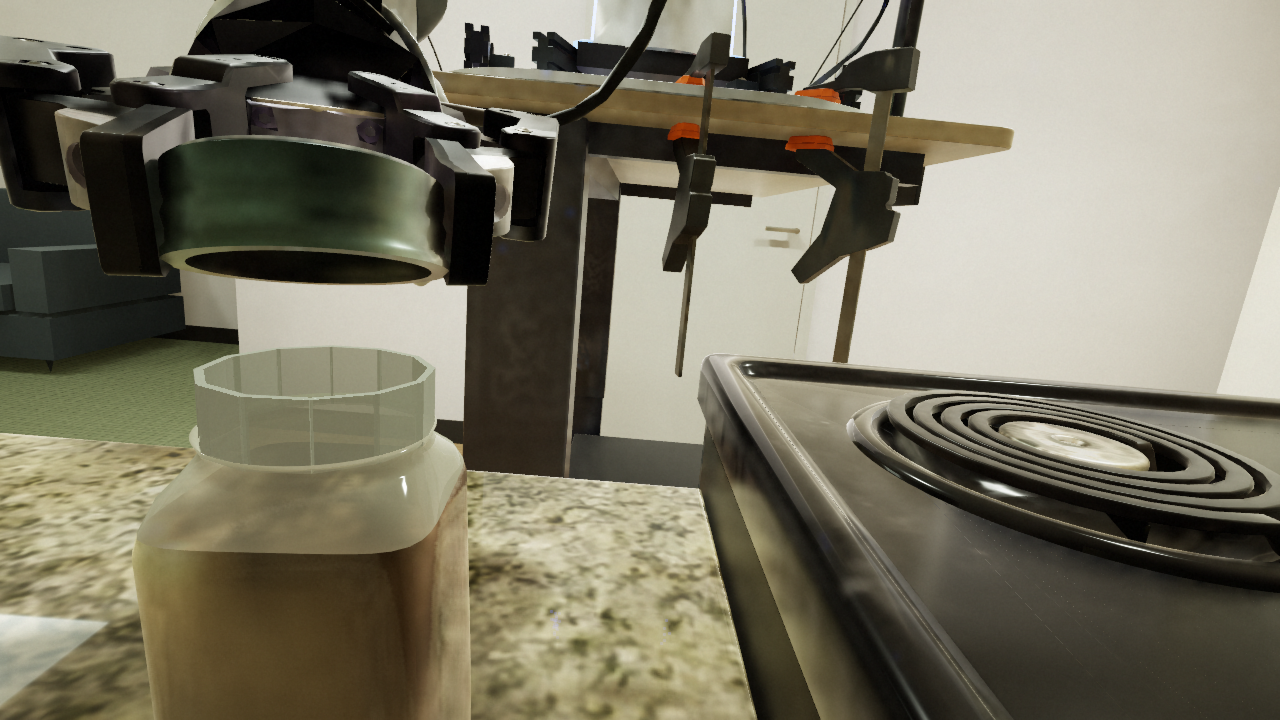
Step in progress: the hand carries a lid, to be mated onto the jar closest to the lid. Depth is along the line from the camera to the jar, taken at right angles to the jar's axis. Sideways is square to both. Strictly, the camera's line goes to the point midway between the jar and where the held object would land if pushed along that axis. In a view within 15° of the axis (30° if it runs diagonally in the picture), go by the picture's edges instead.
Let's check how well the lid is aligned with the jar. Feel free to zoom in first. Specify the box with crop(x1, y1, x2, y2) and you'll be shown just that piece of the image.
crop(120, 0, 550, 430)
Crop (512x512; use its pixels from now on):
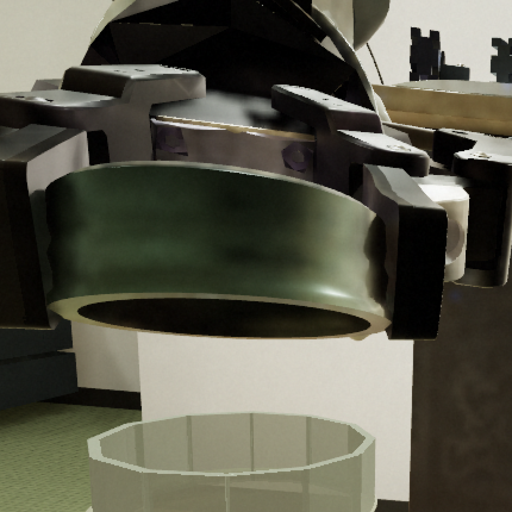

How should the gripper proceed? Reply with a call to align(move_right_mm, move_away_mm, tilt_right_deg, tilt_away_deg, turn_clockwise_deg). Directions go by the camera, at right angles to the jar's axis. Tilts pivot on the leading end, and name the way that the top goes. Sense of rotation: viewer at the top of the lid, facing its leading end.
align(0.2, 0.2, 0, -14, 0)

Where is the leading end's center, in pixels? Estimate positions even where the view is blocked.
[236, 322]

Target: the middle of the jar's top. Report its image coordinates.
[241, 438]

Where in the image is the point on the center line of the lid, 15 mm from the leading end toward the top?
[234, 220]

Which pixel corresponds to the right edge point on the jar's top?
[373, 435]

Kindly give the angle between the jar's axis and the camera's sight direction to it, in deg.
76°

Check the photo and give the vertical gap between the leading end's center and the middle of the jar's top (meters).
0.0178 m

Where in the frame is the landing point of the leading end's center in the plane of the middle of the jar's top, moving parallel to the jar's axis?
[240, 439]
